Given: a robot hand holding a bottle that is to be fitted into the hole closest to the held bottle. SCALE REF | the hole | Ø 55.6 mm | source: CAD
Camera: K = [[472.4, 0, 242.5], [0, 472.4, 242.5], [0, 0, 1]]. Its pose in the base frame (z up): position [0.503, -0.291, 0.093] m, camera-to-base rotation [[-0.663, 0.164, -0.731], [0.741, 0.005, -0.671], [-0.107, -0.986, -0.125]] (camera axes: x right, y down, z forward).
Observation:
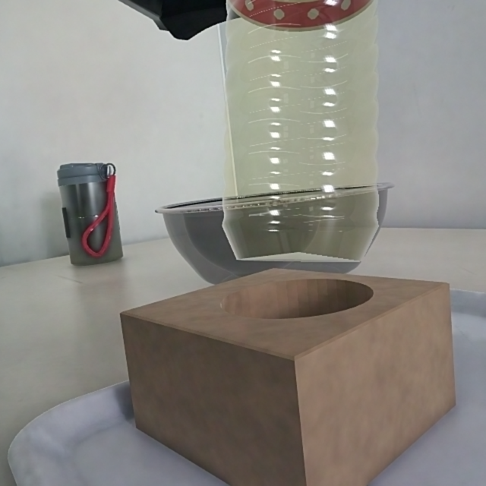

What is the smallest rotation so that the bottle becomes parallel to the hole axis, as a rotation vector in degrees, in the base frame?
[-2, 12, 0]
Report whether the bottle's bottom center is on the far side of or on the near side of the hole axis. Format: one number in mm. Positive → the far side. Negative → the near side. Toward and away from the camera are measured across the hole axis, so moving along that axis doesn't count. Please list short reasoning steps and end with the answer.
Bottom at (298, 260), hole at (295, 295)
Gap along the axis ≈ 13.7 mm
Pushed straight in, it lands at (302, 297)
Its miss has a component of 2.5 px to the near side
Scale that way ≈ 0.68 px/mm
Offset = 2.5 / 0.68 = 3.7 mm
=> -3.7
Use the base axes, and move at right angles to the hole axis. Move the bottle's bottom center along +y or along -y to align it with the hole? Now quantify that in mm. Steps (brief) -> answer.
Move right ≈ -2.3 mm, along [-0.59, 0.80, 0.00]
Move to the far side ≈ 3.7 mm, along [-0.80, -0.59, 0.00]
y: -2.3 × 0.8 + 3.7 × -0.59 = -4.0 mm
=> 4.0 mm -y
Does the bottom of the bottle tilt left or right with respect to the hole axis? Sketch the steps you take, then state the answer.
Bottom at (298, 260)
50 mm back along its center line: (299, 122)
If it were straight, that would be at (285, 117)
The difference has a component of 14.9 px right
At about 2.86 px/mm, that's 14.9 / 2.86 = 5.2 mm
Its rear end leans asin(5.2 / 50) = 6° that way, so its bottom points left
=> left
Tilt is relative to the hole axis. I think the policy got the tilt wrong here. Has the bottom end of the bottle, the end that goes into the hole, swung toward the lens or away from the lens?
toward
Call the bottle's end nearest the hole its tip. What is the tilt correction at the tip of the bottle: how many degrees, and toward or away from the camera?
11° away from the camera
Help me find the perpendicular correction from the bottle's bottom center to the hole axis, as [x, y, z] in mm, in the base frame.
[-1.6, -4.1, 0.0]
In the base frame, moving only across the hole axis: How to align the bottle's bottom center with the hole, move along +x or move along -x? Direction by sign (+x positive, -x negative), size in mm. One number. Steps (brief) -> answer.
Move right ≈ -2.3 mm, along [-0.59, 0.80, 0.00]
Move to the far side ≈ 3.7 mm, along [-0.80, -0.59, 0.00]
x: -2.3 × -0.59 + 3.7 × -0.8 = -1.6 mm
=> -1.6
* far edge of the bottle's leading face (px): (297, 261)
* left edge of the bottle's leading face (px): (235, 259)
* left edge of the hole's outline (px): (220, 302)
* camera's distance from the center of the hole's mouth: 17.6 cm
